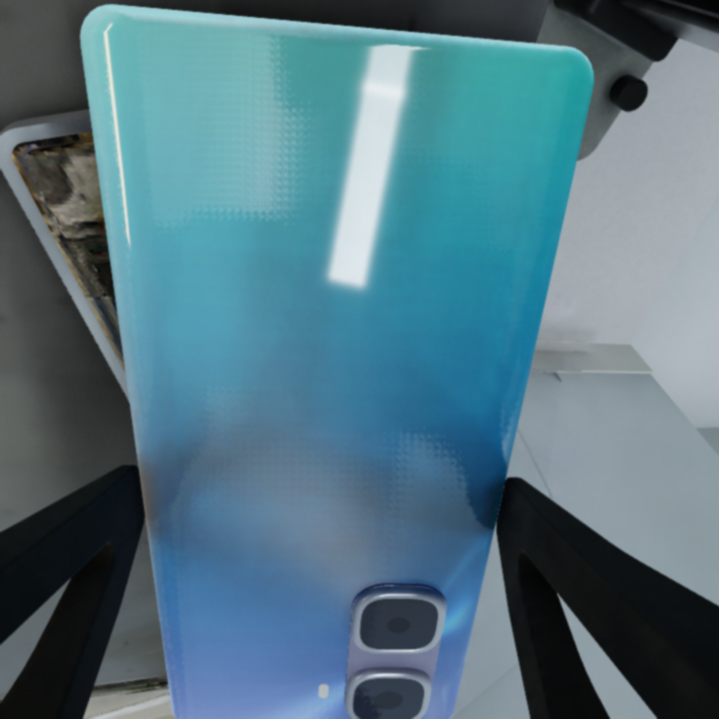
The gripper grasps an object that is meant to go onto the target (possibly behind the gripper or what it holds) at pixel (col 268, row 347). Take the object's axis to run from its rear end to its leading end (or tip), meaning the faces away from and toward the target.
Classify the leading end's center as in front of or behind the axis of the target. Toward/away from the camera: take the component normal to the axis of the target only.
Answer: behind

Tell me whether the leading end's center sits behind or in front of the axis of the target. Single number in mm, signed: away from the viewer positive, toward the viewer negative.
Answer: 12.0

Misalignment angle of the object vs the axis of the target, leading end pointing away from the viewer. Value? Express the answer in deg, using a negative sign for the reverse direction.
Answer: 13

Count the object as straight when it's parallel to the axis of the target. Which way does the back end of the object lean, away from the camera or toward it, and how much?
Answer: Toward the camera, 13 degrees.

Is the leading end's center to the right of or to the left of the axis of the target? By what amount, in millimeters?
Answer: right, 8.5 mm

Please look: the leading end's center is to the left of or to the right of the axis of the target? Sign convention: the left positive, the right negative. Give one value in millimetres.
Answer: -8.5

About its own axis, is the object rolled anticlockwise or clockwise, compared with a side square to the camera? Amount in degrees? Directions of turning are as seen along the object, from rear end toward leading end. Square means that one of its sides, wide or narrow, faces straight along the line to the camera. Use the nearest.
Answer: anticlockwise, 1 degree

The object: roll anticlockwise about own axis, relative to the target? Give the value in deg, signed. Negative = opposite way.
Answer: -11
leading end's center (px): (325, 482)
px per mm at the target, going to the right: 4.6
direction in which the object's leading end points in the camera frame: [-0.04, -0.44, 0.90]
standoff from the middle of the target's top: 29.8 mm
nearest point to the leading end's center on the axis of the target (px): (277, 450)
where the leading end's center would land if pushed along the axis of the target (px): (310, 381)
